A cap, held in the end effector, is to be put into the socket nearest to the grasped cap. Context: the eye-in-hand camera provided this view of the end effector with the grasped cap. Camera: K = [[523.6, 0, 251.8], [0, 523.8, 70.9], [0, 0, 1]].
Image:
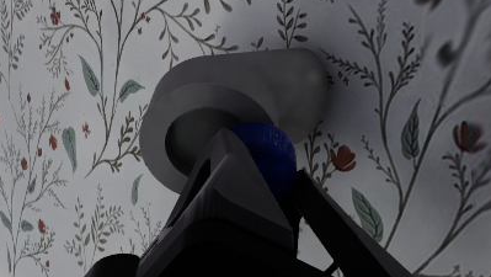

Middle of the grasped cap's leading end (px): x=253, y=156
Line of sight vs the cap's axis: 38 deg
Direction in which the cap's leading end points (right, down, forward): [0.00, -0.48, 0.87]
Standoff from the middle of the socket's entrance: 2 mm
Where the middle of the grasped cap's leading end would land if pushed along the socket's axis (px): x=254, y=153
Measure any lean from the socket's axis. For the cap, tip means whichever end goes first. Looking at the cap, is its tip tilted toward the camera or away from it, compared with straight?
toward
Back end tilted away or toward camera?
away
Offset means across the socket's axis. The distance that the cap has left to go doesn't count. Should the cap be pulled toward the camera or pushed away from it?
pulled
